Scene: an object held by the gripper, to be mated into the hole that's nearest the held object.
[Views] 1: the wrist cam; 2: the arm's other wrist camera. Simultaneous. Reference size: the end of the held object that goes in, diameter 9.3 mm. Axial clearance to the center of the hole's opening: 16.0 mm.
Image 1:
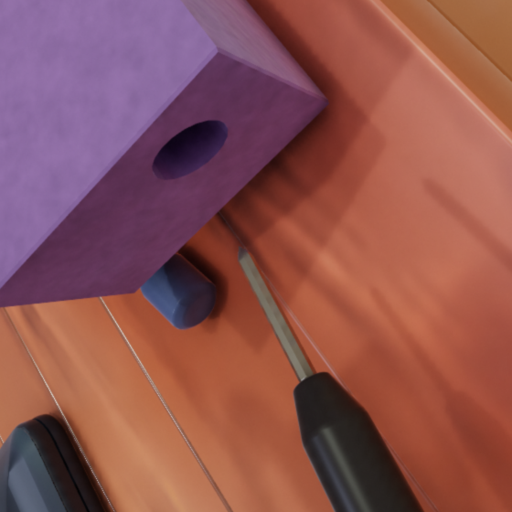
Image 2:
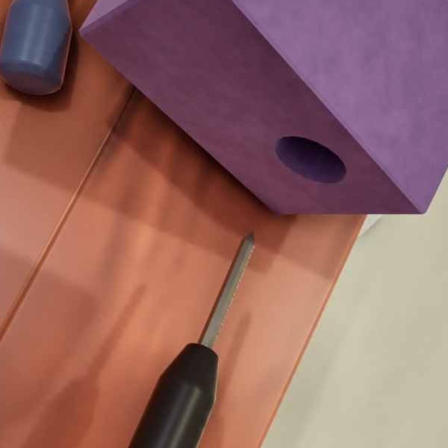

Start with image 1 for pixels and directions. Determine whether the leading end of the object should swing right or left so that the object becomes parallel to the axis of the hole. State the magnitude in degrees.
6 deg left
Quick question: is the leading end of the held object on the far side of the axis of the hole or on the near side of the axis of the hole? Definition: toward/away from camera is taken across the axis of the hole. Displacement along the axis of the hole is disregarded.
far side
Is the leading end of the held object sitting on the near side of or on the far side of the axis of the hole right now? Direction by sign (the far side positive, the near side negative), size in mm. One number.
2.0
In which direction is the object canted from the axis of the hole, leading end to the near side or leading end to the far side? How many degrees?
9 deg to the far side
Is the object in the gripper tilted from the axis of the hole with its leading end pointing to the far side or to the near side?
far side
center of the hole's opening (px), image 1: [190, 150]
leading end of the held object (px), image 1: [238, 245]
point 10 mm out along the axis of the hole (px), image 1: [226, 201]
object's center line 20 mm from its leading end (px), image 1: [301, 365]
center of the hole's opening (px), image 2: [309, 160]
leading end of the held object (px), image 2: [253, 230]
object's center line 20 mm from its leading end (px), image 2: [208, 336]
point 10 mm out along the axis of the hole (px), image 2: [283, 209]
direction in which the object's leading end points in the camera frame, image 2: [0.40, -0.86, 0.32]
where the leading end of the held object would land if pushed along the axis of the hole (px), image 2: [296, 150]
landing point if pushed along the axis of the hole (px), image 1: [182, 164]
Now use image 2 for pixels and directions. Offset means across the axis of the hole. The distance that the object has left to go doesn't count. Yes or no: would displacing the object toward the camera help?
No
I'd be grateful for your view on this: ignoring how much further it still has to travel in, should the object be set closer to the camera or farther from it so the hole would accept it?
farther
